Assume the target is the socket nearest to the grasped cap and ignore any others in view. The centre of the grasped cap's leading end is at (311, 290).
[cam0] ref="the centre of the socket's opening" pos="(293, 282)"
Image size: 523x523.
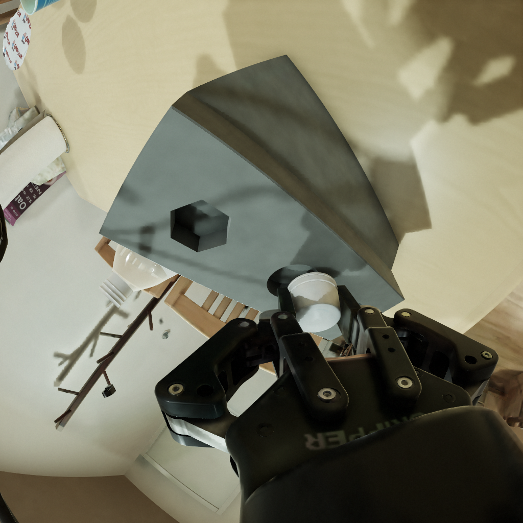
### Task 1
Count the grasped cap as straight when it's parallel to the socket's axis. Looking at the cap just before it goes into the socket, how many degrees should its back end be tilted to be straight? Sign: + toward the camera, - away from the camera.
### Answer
-6°

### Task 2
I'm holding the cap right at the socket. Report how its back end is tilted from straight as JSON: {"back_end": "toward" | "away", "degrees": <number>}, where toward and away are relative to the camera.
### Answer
{"back_end": "toward", "degrees": 6}
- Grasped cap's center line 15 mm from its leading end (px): (315, 308)
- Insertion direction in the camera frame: [-0.07, -0.72, 0.68]
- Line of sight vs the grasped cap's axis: 49°
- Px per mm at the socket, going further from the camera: 0.9
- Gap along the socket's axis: 9.9 mm
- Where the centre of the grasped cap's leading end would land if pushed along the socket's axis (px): (308, 278)
